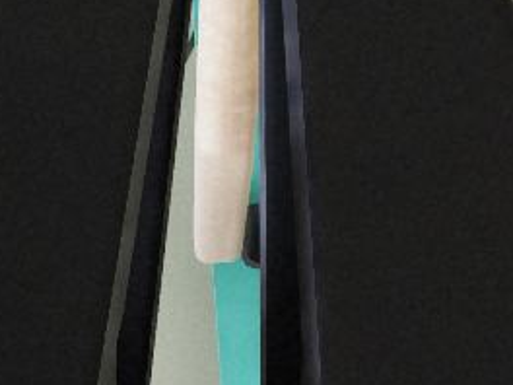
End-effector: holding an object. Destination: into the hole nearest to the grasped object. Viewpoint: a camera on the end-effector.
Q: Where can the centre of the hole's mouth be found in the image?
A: [272, 234]

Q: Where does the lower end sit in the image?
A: [217, 240]

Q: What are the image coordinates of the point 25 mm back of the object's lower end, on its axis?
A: [219, 210]

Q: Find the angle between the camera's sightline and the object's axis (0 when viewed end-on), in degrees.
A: 11

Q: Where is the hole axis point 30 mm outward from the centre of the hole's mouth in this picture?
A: [257, 199]

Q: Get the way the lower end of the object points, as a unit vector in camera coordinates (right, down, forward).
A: [0.05, 0.31, 0.95]

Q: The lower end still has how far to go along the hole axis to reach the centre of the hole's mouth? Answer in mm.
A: Unclear from nearly end-on: about 0 to 21 mm. A side view would help.

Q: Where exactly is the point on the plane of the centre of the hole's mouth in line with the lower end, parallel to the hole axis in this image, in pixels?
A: [219, 243]

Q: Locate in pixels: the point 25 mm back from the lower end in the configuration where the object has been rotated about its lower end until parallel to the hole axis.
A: [201, 211]

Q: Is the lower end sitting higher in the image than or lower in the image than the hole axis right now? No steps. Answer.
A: lower

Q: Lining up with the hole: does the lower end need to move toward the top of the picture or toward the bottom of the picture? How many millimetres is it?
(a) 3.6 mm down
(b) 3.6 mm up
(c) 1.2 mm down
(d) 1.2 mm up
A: d

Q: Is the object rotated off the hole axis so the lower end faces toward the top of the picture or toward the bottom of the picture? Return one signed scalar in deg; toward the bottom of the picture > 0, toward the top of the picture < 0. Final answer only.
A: 0

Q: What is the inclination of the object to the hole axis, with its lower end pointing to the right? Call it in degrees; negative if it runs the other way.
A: -7

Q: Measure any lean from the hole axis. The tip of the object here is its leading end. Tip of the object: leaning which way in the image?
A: Left
